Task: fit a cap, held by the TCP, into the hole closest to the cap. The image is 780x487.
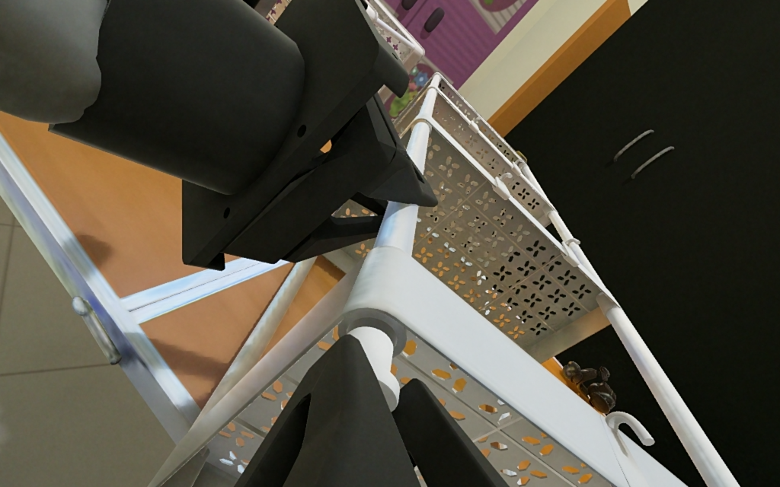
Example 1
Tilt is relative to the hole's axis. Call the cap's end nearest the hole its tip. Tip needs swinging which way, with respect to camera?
Away from the camera.
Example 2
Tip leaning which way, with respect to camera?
Toward the camera.
